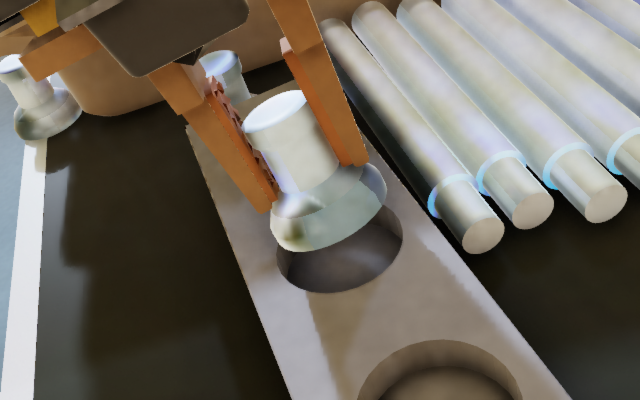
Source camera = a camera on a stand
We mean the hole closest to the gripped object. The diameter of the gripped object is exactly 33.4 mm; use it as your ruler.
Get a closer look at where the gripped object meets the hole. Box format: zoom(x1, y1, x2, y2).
zoom(250, 30, 580, 360)
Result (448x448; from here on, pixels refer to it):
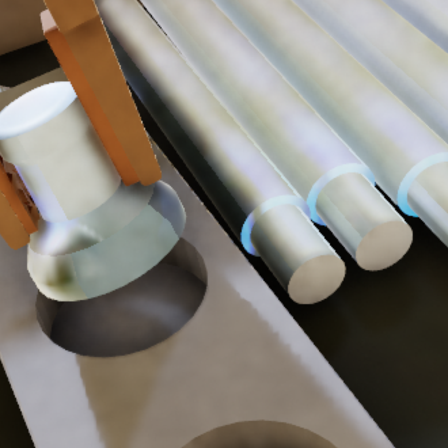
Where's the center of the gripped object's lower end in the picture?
(109, 245)
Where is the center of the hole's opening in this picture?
(120, 288)
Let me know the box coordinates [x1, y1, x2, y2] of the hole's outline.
[35, 228, 207, 357]
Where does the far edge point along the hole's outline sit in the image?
(101, 234)
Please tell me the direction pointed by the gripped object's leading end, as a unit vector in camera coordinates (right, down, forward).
[0.44, 0.78, 0.45]
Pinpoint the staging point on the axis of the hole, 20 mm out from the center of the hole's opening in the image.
(95, 216)
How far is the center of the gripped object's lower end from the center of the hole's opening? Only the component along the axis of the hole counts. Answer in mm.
8 mm
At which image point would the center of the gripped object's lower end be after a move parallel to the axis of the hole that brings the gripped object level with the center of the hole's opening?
(118, 272)
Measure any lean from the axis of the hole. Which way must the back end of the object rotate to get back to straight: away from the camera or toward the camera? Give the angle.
Toward the camera, 13.1°
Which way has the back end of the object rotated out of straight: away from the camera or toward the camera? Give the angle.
Away from the camera, 13.1°
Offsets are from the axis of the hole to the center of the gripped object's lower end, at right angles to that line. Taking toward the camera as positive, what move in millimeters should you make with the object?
5 mm
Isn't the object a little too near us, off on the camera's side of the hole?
No
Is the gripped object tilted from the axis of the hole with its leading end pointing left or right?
Right
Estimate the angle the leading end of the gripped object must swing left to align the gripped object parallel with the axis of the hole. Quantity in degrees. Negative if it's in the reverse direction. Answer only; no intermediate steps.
9.5
